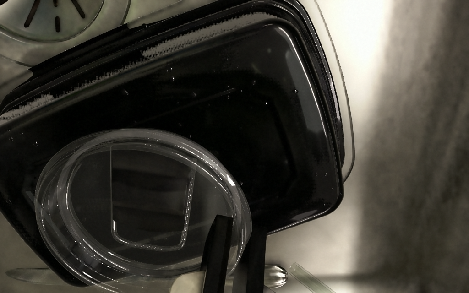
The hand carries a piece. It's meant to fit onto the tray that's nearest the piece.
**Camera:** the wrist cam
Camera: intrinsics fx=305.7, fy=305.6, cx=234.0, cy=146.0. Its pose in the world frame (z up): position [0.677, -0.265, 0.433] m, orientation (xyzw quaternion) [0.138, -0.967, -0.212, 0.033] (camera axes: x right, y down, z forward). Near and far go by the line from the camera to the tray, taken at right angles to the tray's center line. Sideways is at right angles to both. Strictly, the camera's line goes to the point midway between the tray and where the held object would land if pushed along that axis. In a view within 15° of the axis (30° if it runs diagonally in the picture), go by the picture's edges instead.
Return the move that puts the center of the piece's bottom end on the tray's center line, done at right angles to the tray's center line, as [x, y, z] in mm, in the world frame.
[1.3, 0.1, 0.0]
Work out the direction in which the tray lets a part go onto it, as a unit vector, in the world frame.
[0.00, 0.00, -1.00]
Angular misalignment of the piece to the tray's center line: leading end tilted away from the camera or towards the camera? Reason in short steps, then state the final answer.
If it were straight, the piece would be seen about 38° from end-on
It's seen about 41° from end-on
Its back end leans 41 - 38 = 3° away from the camera, so its leading end points towards the camera
Answer: towards
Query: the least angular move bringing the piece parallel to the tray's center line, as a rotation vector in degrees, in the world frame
[3, -1, 0]
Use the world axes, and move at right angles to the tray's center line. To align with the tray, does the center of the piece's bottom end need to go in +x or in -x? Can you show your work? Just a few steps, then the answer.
Move right ≈ -1.3 mm, along [-0.99, 0.13, 0.00]
Move away from the camera ≈ 0.2 mm, along [0.13, 0.99, 0.00]
x: -1.3 × -0.99 + 0.2 × 0.13 = 1.3 mm
Answer: +x
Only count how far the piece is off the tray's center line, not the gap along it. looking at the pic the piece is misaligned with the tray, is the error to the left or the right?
to the right
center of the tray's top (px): [159, 184]
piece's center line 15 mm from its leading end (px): [144, 228]
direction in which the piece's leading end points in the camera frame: [0.03, -0.46, 0.89]
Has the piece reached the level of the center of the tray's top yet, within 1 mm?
no
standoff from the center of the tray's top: 18.9 mm
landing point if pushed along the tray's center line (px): [162, 184]
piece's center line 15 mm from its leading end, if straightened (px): [145, 227]
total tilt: 3°
